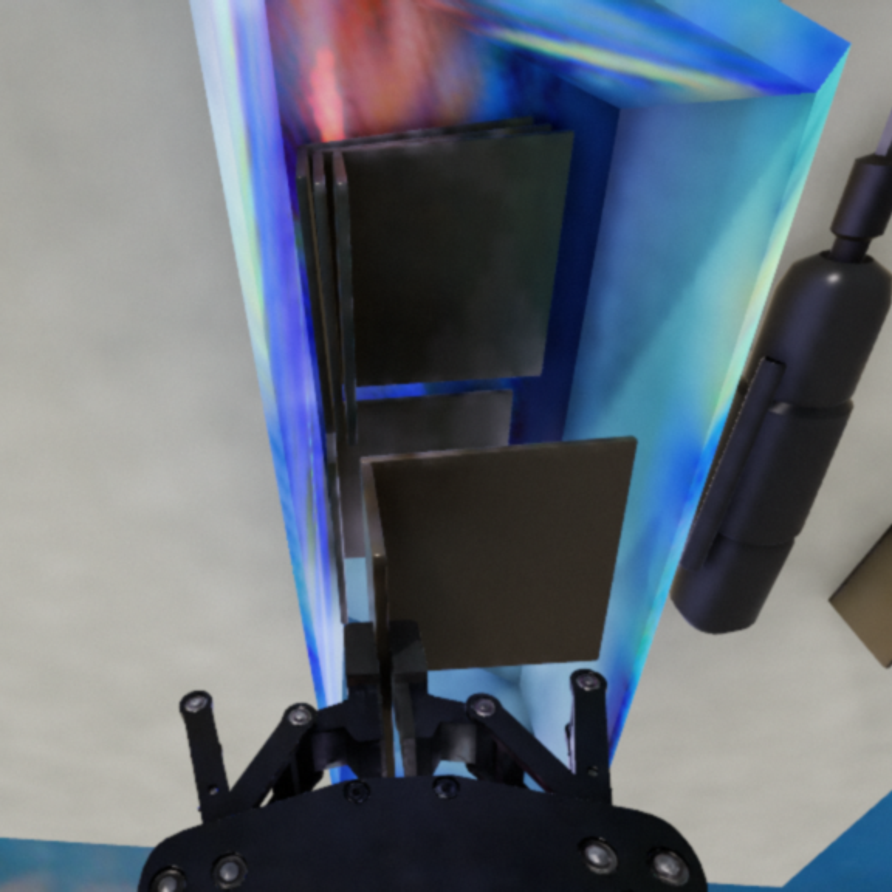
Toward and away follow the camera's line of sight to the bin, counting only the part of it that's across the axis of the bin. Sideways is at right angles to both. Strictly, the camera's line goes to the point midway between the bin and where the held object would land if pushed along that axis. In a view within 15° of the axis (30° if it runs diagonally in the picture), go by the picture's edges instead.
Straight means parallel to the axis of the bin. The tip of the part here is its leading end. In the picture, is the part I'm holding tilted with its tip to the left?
Yes

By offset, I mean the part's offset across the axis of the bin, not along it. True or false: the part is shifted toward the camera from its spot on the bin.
True

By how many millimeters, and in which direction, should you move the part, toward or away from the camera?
6.4 mm away from the camera

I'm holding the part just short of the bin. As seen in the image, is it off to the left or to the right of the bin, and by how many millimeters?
To the left, 1.2 mm

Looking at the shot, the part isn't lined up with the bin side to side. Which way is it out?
Left

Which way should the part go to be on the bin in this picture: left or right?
right

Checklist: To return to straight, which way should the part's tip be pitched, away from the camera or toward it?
The tip should be pitched 4° toward the camera.

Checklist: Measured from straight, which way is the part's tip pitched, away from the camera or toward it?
The tip is pitched 4° away from the camera.
